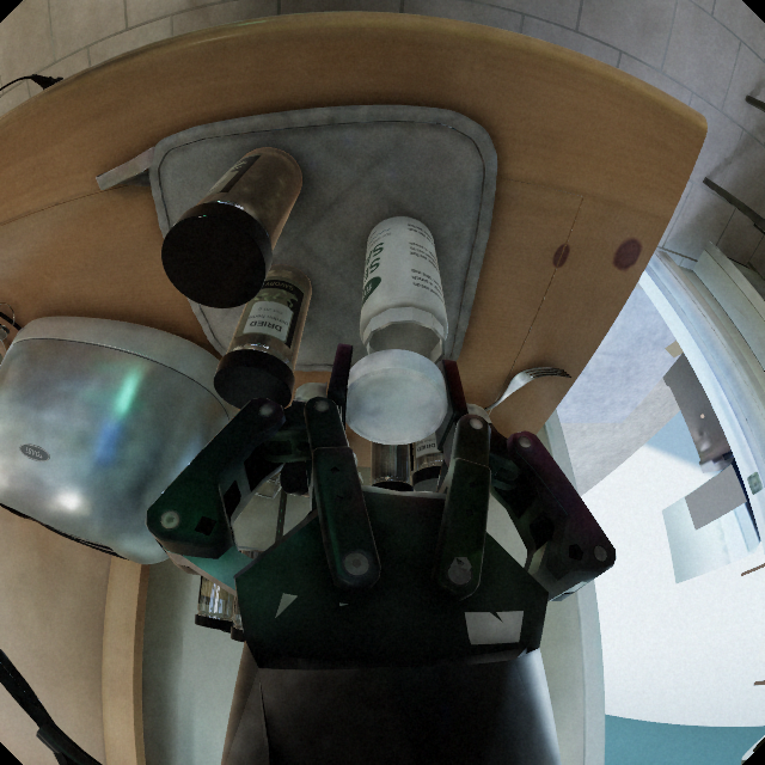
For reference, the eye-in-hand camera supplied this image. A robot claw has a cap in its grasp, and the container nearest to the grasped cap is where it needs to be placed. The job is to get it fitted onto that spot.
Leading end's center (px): (394, 390)
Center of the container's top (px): (404, 350)
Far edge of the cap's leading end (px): (396, 425)
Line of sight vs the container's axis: 48 degrees
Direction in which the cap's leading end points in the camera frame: [0.02, -0.64, 0.77]
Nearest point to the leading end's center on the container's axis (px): (406, 383)
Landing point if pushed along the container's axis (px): (394, 357)
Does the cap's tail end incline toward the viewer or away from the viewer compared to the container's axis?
Toward
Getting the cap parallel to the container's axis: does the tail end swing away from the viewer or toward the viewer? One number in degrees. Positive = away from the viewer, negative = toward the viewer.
13
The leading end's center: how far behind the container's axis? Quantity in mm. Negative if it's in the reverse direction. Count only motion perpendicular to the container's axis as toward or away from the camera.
4.3
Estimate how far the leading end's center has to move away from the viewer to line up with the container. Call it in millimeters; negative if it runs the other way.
-4.3
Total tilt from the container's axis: 13 degrees
